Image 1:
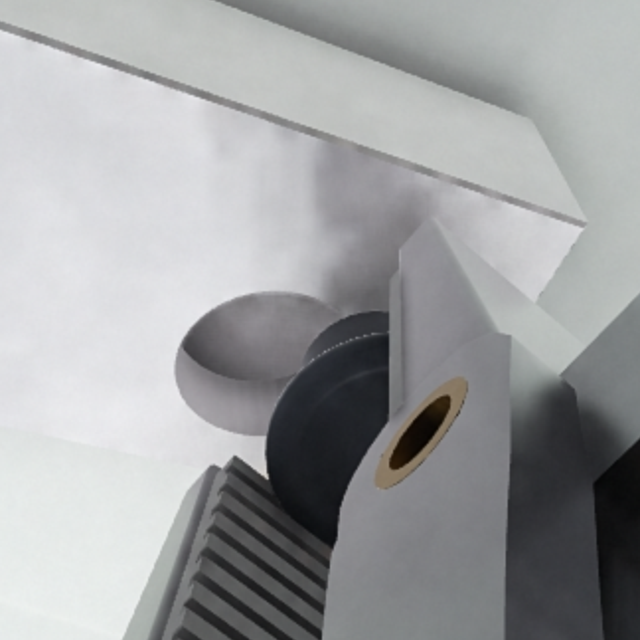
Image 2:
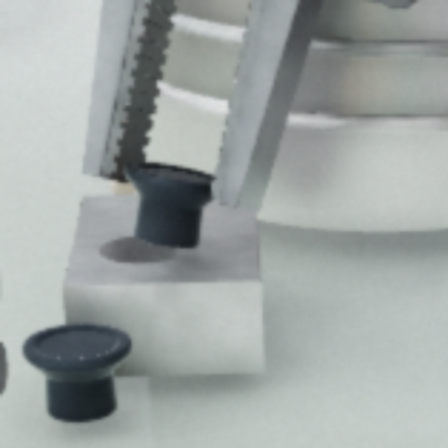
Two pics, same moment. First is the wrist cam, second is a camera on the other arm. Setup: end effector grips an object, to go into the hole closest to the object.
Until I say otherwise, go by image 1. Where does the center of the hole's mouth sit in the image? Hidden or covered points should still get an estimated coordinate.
[269, 367]
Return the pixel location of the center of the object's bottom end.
[372, 377]
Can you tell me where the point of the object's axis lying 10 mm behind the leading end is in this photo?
[383, 420]
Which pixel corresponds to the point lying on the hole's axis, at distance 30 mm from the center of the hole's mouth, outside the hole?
[299, 570]
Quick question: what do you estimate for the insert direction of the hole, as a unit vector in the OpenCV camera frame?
[-0.13, -0.66, 0.74]
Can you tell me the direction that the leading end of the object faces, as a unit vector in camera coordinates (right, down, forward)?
[-0.08, -0.46, 0.88]
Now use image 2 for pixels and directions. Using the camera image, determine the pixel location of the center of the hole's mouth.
[142, 249]
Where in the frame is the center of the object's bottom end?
[165, 240]
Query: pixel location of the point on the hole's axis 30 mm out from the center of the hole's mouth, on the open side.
[135, 133]
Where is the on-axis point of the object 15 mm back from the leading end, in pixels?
[175, 180]
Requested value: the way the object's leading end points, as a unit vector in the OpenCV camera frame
[-0.20, 0.95, 0.25]
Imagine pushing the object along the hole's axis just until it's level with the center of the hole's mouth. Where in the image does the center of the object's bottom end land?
[166, 261]
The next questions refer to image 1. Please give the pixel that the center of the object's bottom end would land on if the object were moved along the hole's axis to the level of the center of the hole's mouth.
[364, 346]
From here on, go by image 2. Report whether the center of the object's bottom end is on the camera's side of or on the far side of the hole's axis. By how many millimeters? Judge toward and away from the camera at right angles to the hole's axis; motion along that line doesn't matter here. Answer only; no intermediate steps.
camera's side, 9.5 mm
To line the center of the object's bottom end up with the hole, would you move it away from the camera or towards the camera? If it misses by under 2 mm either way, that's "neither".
away
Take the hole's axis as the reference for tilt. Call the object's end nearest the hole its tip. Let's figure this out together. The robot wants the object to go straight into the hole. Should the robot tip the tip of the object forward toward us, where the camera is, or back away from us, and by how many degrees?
Back away from us, 8 degrees.
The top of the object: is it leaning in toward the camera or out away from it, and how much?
Out away from the camera, 8 degrees
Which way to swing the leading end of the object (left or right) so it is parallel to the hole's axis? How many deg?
right, 12°
